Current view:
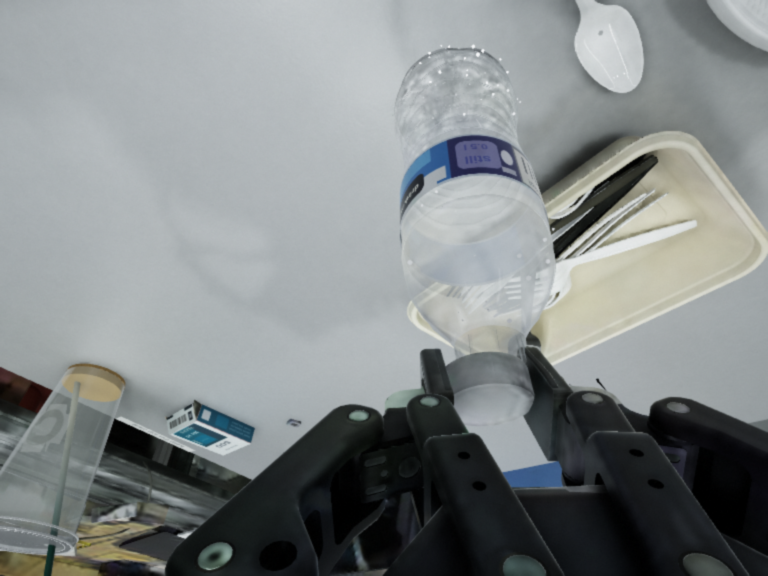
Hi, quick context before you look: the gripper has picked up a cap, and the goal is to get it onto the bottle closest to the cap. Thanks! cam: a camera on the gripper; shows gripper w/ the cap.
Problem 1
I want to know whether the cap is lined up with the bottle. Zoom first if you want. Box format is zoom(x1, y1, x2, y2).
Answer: zoom(420, 290, 600, 470)
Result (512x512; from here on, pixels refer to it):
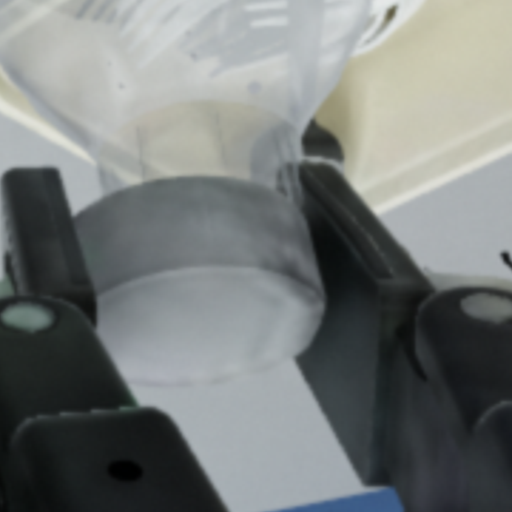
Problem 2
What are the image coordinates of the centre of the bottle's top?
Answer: (207, 224)
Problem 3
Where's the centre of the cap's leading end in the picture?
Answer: (178, 240)
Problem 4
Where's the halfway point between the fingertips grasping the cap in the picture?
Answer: (163, 236)
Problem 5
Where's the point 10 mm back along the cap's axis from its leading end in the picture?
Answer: (191, 318)
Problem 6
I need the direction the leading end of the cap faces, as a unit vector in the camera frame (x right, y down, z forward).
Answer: [-0.02, -0.75, 0.66]
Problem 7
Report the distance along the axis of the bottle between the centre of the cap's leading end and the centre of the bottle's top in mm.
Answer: 1.7 mm
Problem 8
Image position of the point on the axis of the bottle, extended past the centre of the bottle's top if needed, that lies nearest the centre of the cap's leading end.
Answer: (209, 236)
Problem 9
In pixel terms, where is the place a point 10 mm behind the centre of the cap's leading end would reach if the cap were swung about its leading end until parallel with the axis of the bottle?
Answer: (188, 317)
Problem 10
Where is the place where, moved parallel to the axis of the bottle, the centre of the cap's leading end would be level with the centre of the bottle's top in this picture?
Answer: (176, 228)
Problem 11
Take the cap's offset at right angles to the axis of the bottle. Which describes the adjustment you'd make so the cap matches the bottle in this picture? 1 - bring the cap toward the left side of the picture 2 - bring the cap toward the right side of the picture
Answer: 2
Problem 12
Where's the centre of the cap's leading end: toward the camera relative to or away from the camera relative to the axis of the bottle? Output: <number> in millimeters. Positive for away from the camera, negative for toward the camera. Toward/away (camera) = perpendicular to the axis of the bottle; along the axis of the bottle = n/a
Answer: +0.2
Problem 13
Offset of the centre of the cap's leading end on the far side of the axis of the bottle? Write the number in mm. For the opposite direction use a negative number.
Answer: +0.2
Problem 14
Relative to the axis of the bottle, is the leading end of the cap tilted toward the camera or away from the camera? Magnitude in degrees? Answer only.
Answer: toward, 1°
